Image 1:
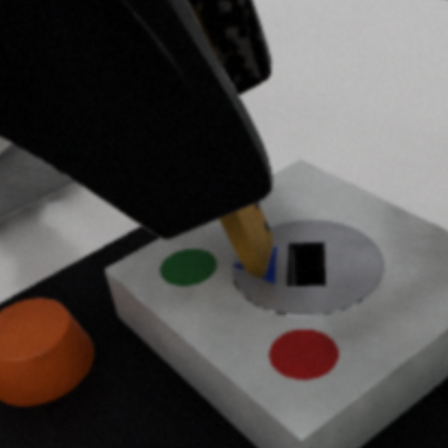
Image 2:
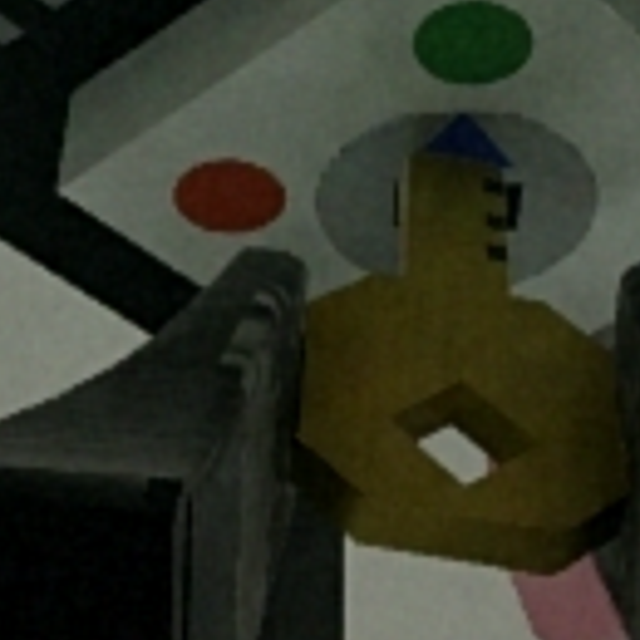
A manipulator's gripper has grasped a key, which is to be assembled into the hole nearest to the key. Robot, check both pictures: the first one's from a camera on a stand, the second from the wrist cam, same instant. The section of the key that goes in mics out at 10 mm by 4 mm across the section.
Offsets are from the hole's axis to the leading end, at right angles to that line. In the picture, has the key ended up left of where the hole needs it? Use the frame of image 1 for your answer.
Yes

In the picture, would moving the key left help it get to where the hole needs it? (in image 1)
No

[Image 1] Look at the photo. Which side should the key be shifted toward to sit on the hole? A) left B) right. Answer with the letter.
B

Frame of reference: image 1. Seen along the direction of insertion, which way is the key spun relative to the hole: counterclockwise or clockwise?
It's spun clockwise.

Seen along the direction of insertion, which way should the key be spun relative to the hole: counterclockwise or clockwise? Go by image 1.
It should be spun counterclockwise.

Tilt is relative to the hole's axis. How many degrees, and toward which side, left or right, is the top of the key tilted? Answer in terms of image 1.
16 degrees, left

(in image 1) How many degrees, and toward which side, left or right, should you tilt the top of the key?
16 degrees, right

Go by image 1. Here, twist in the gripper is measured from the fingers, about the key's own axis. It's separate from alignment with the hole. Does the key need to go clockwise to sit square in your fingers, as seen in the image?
No

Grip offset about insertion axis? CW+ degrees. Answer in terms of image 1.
+9°
